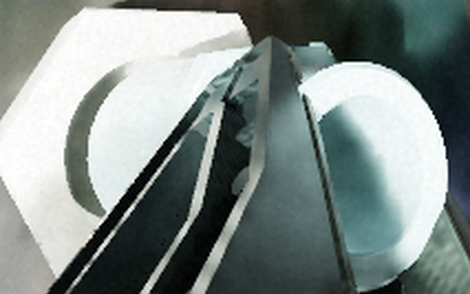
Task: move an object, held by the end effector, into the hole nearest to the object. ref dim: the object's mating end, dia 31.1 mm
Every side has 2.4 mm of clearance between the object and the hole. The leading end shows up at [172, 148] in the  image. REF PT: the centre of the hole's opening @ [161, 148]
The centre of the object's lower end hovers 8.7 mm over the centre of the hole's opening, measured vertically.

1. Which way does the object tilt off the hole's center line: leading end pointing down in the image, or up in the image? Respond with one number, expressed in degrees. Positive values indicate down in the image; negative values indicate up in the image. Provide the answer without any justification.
1
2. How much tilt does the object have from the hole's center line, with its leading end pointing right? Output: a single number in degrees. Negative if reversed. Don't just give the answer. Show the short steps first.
Leading end at [172, 148]
50 mm back along its center line: [315, 167]
If it were straight, that would be at [264, 180]
The difference has a component of 52.5 px right
At about 7.56 px/mm, that's 52.5 / 7.56 = 6.9 mm
Its back end leans asin(6.9 / 50) = 8° that way, so its leading end points left
Answer: -8
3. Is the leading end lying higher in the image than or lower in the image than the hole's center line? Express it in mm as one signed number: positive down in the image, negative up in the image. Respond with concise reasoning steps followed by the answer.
Leading end at [172, 148], hole at [161, 148]
Gap along the axis ≈ 8.7 mm
Pushed straight in, it lands at [162, 144]
Its miss has a component of 4.1 px up in the image
Scale that way ≈ 5.34 px/mm
Offset = 4.1 / 5.34 = 0.8 mm
Answer: -0.8
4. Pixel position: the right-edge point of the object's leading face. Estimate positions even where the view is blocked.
[249, 144]
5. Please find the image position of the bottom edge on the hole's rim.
[158, 247]
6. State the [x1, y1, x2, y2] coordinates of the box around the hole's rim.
[63, 54, 249, 246]
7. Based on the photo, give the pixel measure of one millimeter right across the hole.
5.2
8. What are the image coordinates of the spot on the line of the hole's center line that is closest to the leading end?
[170, 152]
